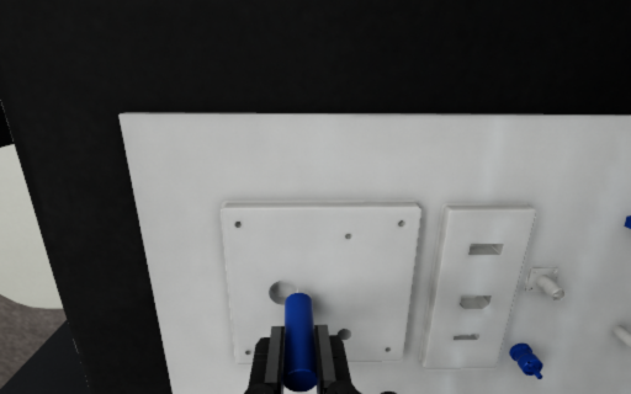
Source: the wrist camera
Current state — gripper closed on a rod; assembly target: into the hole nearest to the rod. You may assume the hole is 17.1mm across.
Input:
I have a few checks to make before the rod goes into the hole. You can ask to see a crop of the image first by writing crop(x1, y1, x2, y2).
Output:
crop(200, 224, 370, 394)
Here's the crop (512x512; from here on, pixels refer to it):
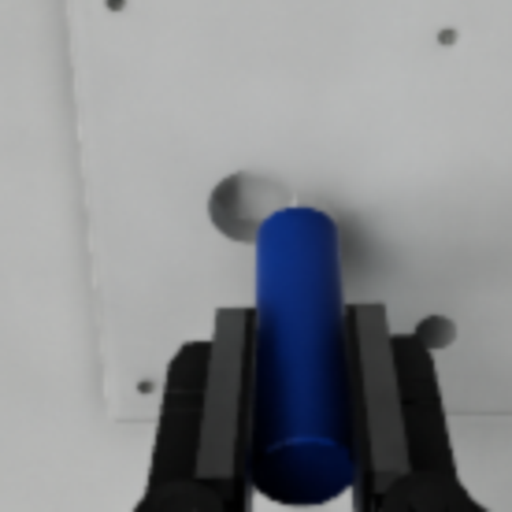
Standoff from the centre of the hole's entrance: 0.0056 m
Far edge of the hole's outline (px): [250, 244]
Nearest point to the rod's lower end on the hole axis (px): [250, 226]
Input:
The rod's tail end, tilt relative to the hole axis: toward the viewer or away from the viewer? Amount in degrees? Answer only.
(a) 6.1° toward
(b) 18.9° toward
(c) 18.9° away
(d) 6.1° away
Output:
d
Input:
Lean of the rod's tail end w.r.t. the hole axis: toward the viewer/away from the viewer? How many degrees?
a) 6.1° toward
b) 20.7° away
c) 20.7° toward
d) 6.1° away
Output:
d
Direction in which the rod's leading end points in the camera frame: [-0.06, -0.45, 0.89]
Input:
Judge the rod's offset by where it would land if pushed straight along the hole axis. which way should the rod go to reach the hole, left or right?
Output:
left
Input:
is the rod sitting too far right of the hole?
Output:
yes
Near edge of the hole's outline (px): [254, 171]
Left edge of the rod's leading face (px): [256, 236]
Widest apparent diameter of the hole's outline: 87 px
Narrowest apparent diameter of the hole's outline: 72 px
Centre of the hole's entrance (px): [252, 208]
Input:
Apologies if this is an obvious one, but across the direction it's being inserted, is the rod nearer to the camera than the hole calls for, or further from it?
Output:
further
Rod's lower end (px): [297, 236]
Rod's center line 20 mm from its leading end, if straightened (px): [296, 310]
